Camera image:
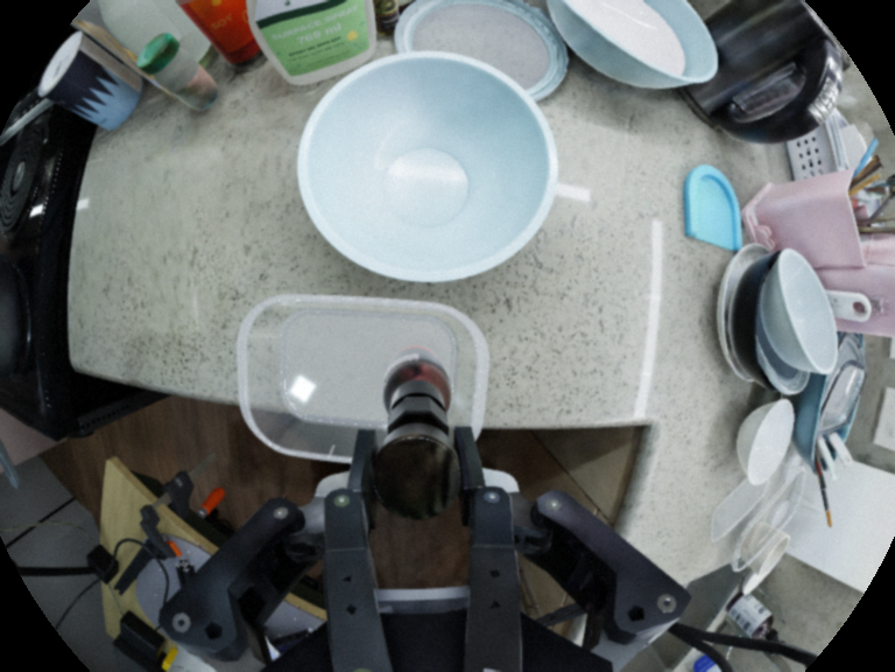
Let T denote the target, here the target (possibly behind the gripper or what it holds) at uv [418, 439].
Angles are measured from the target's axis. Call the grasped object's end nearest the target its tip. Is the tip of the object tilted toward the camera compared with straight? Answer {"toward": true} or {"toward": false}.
{"toward": false}

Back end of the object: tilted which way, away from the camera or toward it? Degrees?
Toward the camera, 11°

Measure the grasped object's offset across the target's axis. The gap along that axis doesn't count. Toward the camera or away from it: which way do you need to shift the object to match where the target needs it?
Toward
